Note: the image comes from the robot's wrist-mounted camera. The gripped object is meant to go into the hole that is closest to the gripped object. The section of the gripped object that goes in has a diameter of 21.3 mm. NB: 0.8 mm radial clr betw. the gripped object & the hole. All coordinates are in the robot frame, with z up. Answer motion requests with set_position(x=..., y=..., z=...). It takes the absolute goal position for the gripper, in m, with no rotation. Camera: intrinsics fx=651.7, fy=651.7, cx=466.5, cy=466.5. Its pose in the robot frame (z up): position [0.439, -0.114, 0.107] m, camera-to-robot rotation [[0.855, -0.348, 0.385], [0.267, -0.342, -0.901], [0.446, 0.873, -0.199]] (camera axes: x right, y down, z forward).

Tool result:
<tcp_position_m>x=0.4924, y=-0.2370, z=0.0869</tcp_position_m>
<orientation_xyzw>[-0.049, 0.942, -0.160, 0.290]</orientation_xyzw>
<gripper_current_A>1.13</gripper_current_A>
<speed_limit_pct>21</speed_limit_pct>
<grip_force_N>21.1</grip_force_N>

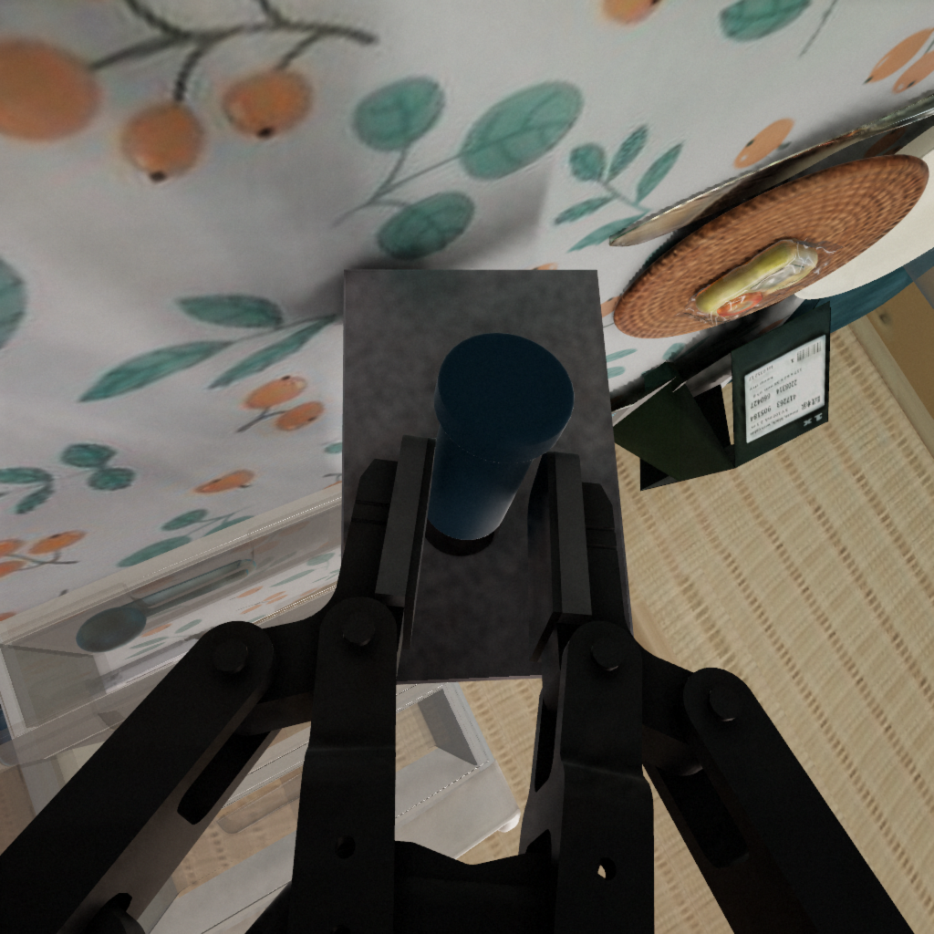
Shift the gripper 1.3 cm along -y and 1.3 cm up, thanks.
set_position(x=0.4924, y=-0.2500, z=0.0999)

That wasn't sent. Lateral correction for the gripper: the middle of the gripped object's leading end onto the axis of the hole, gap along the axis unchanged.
set_position(x=0.4922, y=-0.2370, z=0.0871)
